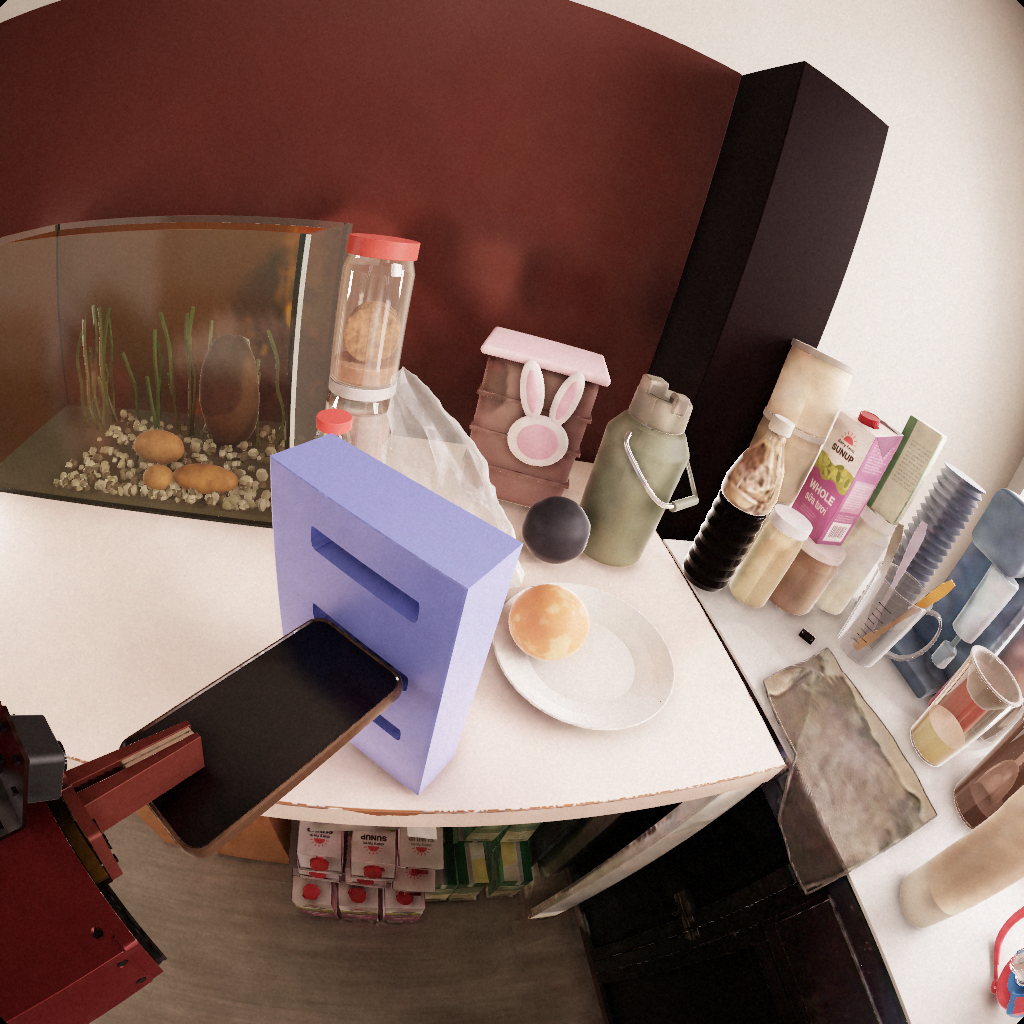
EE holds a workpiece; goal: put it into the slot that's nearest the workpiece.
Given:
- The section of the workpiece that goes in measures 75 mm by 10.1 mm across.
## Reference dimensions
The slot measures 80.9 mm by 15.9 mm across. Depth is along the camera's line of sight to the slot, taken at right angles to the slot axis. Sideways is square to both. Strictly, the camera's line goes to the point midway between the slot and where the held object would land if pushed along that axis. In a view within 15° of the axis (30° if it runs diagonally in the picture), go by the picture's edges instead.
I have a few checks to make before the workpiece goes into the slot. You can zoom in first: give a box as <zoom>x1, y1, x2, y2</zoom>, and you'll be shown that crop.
<zoom>100, 490, 580, 970</zoom>
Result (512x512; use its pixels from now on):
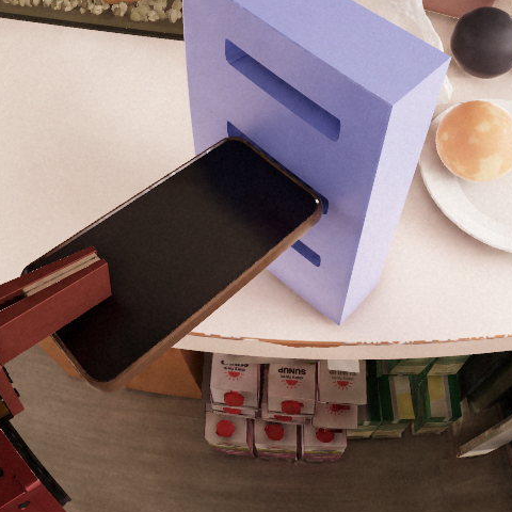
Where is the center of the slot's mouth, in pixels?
[274, 167]
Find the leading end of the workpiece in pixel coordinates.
[279, 170]
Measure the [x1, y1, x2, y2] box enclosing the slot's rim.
[226, 119, 329, 217]
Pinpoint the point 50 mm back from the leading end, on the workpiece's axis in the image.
[213, 219]
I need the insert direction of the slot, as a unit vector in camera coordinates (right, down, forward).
[0.51, -0.36, 0.78]
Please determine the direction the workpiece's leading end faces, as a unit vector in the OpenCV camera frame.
[0.51, -0.35, 0.79]
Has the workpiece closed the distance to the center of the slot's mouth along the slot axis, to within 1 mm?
yes
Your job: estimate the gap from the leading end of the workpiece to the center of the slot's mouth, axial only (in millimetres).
0.6 mm
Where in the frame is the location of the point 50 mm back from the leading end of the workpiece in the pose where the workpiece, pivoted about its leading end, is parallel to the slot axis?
[213, 220]
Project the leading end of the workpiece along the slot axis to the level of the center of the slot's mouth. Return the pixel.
[280, 169]
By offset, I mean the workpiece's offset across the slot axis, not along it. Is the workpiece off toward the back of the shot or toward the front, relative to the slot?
Toward the front
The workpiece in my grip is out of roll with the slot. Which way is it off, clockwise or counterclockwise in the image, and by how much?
Counterclockwise, by 2°.
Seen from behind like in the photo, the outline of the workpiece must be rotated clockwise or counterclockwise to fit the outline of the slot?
clockwise
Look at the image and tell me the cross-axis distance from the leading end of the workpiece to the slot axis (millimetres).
5.6 mm
